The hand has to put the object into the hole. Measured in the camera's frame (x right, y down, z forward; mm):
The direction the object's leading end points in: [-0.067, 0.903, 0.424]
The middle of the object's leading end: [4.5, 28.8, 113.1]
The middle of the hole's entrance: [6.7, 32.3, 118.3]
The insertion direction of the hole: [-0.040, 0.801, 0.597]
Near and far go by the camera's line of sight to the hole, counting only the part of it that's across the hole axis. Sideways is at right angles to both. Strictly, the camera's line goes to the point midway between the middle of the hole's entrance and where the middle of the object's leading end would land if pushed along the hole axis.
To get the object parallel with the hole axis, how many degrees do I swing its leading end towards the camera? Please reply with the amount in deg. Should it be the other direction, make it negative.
-12

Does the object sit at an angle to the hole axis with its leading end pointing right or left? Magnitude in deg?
0°

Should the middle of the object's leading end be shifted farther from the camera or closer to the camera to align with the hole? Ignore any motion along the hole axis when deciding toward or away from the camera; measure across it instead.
farther

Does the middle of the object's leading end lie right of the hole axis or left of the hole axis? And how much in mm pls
left, 2.1 mm
